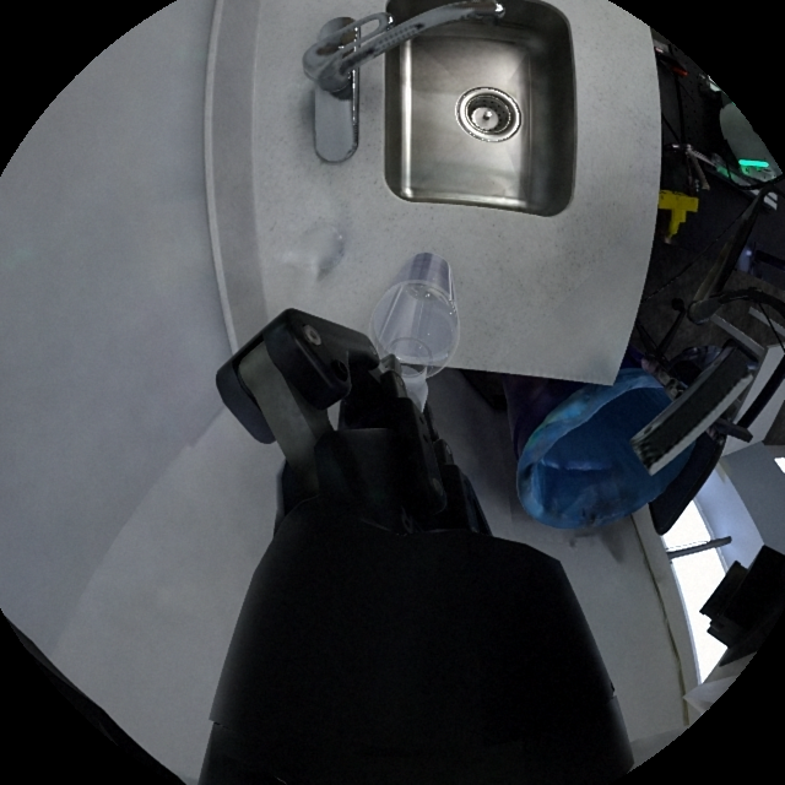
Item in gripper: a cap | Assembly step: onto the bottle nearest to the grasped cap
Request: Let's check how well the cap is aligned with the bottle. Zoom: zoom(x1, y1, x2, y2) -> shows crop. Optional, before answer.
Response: zoom(360, 300, 490, 430)
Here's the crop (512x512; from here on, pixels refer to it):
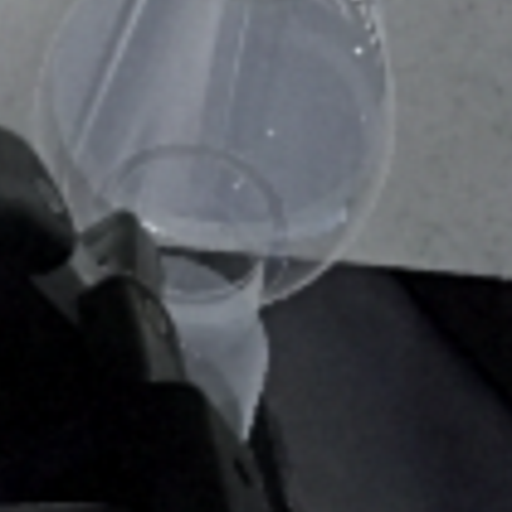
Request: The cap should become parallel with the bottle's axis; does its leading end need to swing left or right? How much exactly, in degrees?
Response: left, 6 degrees
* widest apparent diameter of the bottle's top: 204 px
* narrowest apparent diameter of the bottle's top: 178 px
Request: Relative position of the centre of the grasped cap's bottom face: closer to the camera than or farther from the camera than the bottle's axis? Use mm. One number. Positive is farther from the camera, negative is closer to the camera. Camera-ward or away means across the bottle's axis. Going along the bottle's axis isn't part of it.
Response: 0
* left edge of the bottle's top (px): (87, 216)
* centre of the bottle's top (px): (187, 238)
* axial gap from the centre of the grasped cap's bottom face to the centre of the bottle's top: 32 mm
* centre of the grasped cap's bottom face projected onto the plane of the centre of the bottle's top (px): (188, 239)
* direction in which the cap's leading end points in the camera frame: [0.26, -0.56, 0.79]
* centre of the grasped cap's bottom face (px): (163, 345)
